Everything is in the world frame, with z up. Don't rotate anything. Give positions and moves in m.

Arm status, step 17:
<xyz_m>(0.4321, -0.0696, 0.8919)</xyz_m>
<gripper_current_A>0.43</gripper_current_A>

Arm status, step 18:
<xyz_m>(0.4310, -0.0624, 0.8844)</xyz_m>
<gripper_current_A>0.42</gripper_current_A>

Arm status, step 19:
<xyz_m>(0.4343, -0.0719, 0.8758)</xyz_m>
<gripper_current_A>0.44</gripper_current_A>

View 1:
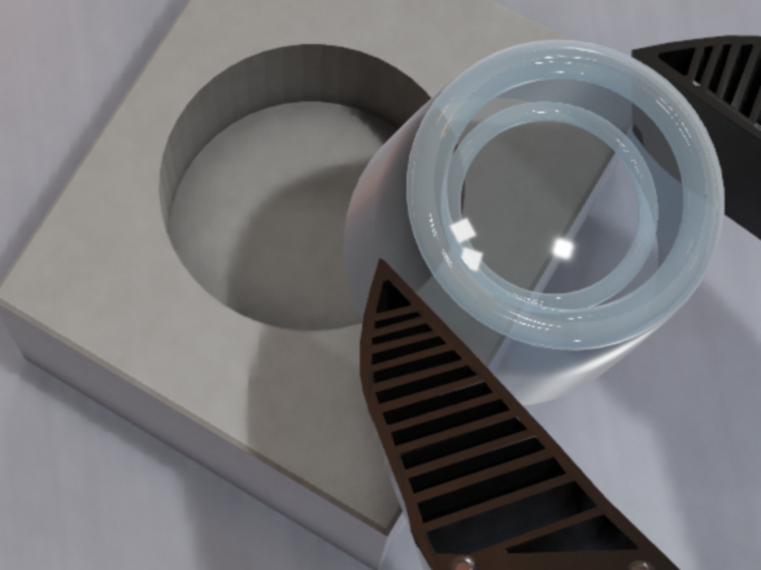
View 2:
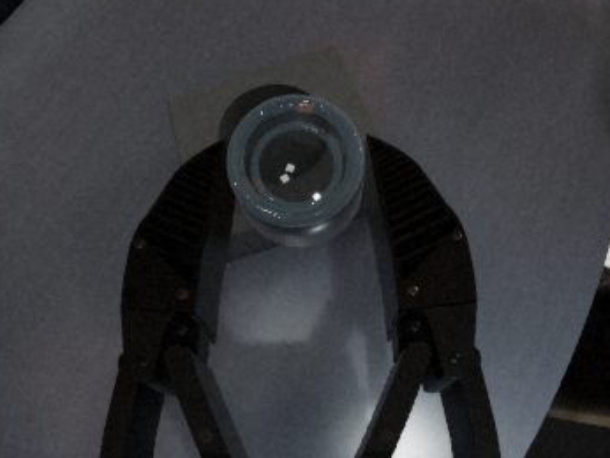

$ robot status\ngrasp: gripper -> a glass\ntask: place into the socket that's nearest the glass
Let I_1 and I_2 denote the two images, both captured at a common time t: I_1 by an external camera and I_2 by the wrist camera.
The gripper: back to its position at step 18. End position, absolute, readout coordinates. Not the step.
(0.4310, -0.0624, 0.8844)
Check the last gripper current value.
0.44 A
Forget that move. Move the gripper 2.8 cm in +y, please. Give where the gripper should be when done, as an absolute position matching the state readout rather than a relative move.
(0.4343, -0.0439, 0.8758)
